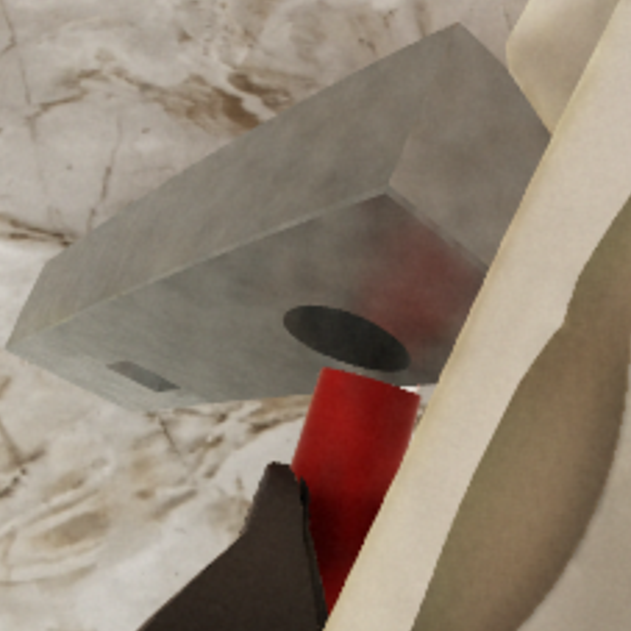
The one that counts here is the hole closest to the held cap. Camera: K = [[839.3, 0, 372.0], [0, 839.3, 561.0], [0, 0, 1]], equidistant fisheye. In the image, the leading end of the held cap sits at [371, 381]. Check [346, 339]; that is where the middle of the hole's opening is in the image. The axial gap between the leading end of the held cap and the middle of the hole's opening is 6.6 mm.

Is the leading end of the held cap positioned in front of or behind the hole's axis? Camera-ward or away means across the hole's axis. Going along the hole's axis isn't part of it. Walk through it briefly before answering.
Leading end at [371, 381], hole at [346, 339]
Gap along the axis ≈ 6.6 mm
Pushed straight in, it lands at [386, 343]
Its miss has a component of 10.7 px toward the viewer
Scale that way ≈ 2.38 px/mm
Offset = 10.7 / 2.38 = 4.5 mm
So: In front

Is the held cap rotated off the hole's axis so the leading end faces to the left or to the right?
Left

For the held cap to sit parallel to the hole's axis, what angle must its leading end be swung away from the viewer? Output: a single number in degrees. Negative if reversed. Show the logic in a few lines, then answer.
If it were straight, the held cap would be seen about 71° from end-on
It's seen about 87° from end-on
Its rear end leans 87 - 71 = 16° away from the viewer, so its leading end points toward the viewer
So: 16
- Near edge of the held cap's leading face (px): [375, 379]
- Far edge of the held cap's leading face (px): [368, 383]
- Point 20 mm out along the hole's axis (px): [301, 457]
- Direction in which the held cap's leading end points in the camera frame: [0.28, -0.95, -0.14]
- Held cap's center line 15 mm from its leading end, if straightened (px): [337, 474]
